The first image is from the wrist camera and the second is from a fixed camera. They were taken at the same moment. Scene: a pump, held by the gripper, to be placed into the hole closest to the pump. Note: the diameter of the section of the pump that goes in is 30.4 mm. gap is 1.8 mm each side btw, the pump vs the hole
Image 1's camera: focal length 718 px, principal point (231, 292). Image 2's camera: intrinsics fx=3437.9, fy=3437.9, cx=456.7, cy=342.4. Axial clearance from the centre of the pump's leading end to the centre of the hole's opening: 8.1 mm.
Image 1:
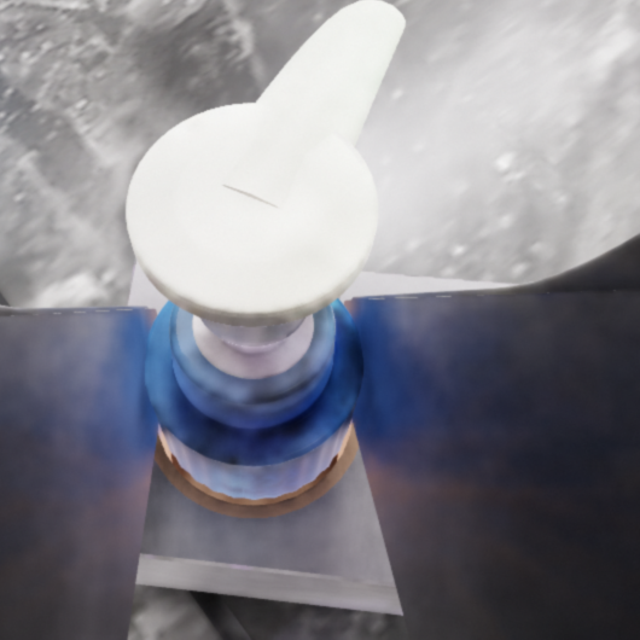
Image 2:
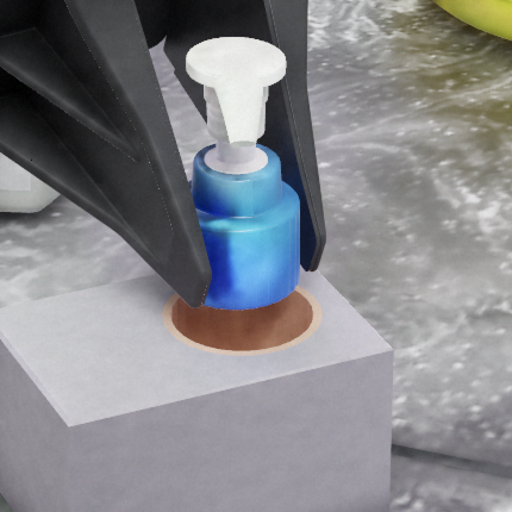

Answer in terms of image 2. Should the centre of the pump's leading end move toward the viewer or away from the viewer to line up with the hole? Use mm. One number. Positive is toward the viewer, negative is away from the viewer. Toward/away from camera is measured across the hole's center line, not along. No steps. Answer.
2.4

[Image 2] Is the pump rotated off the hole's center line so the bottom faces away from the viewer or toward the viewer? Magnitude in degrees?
0°

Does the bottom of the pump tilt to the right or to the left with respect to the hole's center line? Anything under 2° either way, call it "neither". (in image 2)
neither

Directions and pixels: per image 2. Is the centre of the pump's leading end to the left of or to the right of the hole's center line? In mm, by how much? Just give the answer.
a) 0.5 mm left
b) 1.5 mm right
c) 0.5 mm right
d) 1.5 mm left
d
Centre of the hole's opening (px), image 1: (254, 405)
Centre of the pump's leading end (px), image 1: (255, 405)
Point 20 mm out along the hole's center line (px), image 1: (254, 360)
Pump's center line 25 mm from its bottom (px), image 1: (254, 341)
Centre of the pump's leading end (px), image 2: (235, 279)
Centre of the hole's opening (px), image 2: (242, 314)
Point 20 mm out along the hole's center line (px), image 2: (242, 240)
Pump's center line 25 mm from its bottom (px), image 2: (236, 185)
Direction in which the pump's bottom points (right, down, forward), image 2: [-0.04, 0.86, 0.51]
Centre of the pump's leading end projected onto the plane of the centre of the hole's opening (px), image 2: (235, 308)
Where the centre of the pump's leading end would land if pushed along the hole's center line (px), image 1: (254, 421)
